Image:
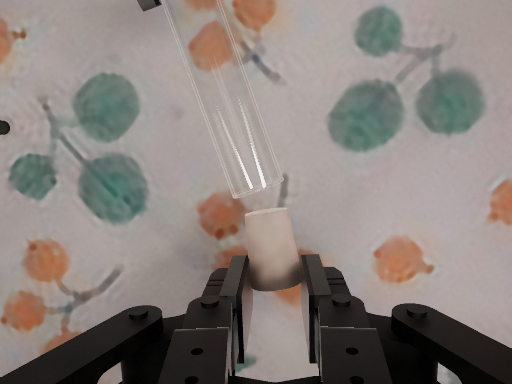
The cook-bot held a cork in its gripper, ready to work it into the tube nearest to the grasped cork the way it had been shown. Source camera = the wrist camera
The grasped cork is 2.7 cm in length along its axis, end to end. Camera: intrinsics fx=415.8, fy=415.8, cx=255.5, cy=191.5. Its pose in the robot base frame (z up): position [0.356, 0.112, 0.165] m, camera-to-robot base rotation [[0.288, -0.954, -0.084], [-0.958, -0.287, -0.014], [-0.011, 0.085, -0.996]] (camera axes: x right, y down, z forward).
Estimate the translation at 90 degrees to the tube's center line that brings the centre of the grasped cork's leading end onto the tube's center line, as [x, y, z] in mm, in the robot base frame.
[0.1, -0.1, -0.5]
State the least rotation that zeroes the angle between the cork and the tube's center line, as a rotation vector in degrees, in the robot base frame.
[1, -1, 11]
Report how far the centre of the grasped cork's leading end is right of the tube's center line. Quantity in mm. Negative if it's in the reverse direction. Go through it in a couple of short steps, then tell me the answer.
Leading end at [266, 211], tube at [258, 189]
Gap along the axis ≈ 8.3 mm
Pushed straight in, it lands at [258, 189]
Its miss has a component of 0.4 px left
Scale that way ≈ 2.76 px/mm
Offset = 0.4 / 2.76 = 0.1 mm
Answer: -0.1
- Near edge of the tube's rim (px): [259, 191]
